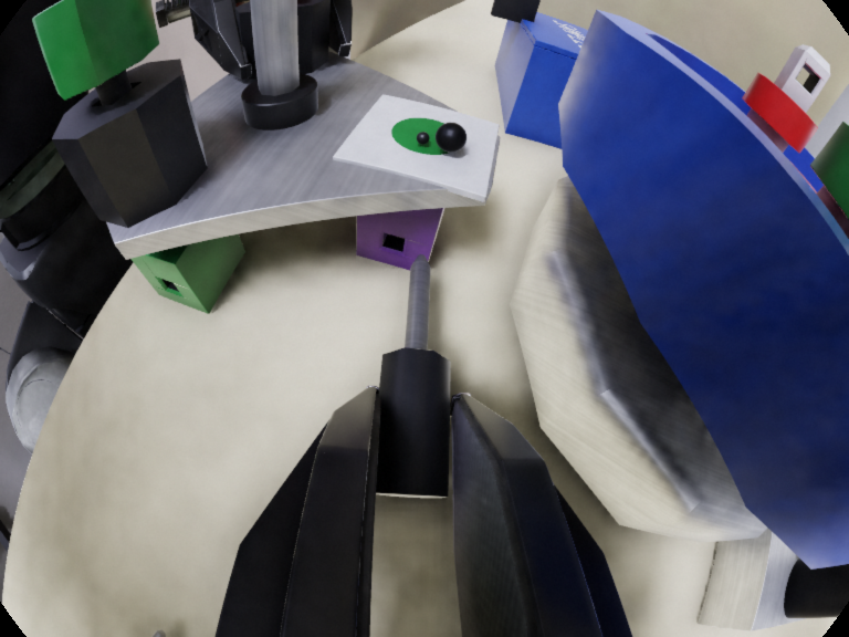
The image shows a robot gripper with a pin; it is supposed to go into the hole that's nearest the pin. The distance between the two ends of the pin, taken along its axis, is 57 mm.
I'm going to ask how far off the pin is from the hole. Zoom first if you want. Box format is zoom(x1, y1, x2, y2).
zoom(330, 180, 510, 360)
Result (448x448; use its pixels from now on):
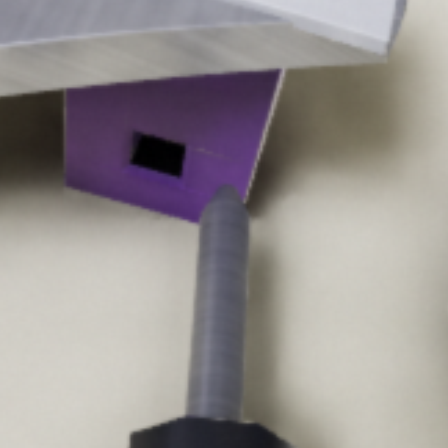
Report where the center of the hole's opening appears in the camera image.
[155, 158]
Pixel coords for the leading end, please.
[227, 188]
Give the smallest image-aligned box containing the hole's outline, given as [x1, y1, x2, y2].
[128, 132, 184, 182]
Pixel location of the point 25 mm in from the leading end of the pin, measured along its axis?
[214, 407]
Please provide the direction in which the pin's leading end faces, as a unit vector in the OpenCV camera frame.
[0.04, -0.86, 0.51]
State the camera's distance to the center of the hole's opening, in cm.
10.0 cm
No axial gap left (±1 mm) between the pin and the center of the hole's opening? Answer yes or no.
no
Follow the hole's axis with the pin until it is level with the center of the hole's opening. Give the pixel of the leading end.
[242, 144]
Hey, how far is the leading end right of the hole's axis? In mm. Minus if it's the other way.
8.3
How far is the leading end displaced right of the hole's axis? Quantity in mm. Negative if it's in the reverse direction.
8.3
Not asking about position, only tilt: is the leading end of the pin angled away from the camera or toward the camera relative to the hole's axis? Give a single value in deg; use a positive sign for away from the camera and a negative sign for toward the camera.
4
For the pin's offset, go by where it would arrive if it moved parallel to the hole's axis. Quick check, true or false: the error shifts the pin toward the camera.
True
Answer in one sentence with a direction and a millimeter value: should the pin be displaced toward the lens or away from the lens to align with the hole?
It should be displaced 7.2 mm away from the lens.
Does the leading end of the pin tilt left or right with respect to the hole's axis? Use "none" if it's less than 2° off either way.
left
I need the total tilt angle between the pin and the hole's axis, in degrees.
12°
